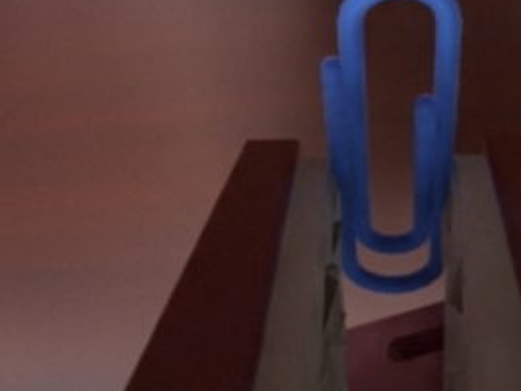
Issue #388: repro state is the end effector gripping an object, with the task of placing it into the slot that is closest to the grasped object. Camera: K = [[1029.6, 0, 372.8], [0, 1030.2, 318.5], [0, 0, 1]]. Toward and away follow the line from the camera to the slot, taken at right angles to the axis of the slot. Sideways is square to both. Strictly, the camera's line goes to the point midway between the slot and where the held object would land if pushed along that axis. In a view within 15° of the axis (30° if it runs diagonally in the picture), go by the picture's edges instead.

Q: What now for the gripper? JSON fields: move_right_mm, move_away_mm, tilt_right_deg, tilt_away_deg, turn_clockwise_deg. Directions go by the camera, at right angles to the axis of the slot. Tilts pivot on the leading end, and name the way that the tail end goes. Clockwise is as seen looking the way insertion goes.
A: {"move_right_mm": 0.1, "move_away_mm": -0.2, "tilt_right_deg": -21, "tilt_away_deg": 16, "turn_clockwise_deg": 0}
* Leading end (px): [393, 290]
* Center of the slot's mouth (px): [436, 339]
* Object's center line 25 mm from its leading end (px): [389, 20]
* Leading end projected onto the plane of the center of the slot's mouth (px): [433, 338]
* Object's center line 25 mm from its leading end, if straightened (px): [192, 52]
